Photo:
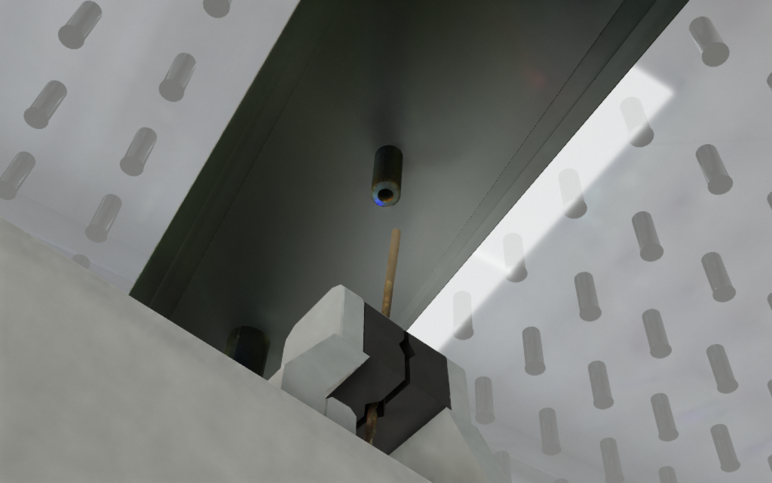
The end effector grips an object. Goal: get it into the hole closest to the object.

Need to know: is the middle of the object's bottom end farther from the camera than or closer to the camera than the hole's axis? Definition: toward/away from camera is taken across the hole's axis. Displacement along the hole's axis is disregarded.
farther
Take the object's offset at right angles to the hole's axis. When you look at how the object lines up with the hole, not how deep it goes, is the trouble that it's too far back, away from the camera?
Yes
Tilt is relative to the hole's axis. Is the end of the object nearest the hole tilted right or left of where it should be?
right
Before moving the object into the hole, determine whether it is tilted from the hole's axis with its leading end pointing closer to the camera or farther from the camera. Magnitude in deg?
2 degrees closer
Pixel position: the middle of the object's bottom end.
[396, 231]
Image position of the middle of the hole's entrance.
[385, 195]
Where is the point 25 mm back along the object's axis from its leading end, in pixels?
[386, 308]
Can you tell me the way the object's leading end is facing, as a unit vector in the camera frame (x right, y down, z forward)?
[0.09, -0.62, 0.78]
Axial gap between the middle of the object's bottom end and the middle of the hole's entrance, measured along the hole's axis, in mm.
10 mm
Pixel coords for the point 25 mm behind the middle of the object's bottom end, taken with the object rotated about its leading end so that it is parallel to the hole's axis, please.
[391, 305]
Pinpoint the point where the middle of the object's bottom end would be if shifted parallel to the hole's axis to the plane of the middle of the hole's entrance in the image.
[398, 204]
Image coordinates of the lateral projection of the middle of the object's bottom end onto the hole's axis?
[383, 221]
